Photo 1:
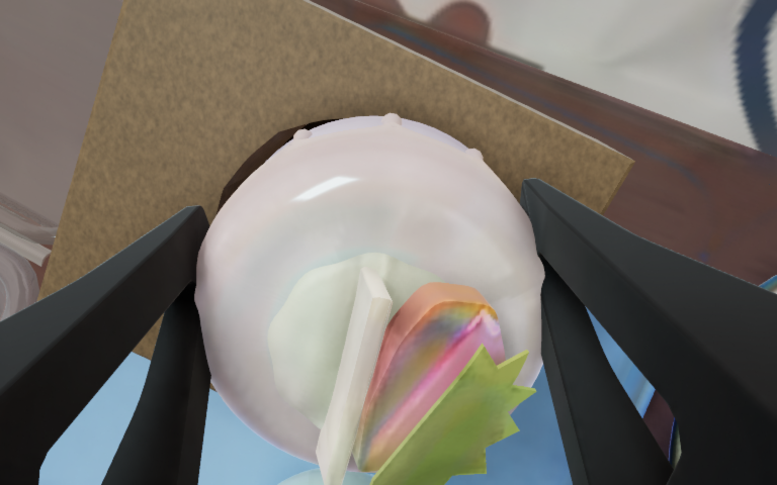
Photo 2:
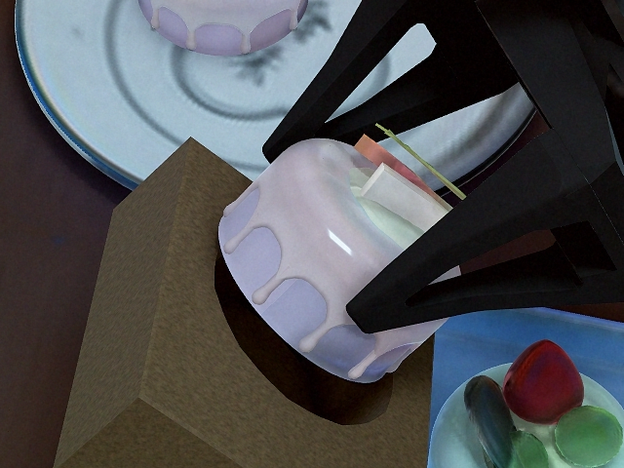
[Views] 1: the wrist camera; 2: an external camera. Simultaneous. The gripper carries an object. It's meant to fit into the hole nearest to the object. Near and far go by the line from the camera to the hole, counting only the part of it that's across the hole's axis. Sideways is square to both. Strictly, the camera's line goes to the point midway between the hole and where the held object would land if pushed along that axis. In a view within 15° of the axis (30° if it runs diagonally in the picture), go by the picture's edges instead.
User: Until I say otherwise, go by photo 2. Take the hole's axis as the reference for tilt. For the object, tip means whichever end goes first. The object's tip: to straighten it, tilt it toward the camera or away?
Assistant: Away, by 8°.
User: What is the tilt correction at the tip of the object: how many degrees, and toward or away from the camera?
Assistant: 8° away from the camera
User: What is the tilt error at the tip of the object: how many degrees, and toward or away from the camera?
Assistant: 8° toward the camera
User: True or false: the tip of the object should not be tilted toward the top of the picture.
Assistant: False
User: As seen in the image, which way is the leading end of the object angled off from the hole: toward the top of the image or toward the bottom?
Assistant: bottom
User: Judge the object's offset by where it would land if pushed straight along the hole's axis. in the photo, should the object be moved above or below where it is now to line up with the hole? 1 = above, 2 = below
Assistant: 2
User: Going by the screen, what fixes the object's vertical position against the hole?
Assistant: Bring it lower
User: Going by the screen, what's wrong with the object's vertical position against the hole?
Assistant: It's high
